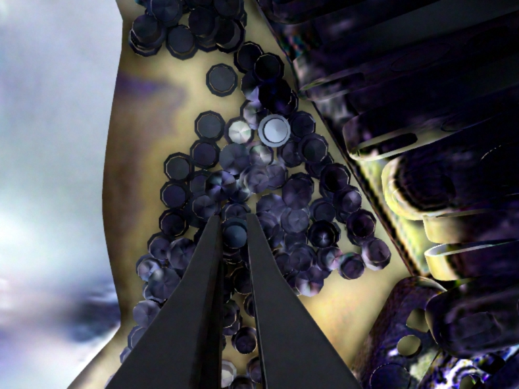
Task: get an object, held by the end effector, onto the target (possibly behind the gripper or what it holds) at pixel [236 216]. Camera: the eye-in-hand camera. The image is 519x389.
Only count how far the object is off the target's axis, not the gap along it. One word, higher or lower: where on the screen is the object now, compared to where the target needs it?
lower

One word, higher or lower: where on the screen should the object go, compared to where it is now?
higher

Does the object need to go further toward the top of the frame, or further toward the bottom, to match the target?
Further toward the top

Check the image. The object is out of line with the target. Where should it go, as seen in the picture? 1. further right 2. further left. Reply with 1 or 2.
1
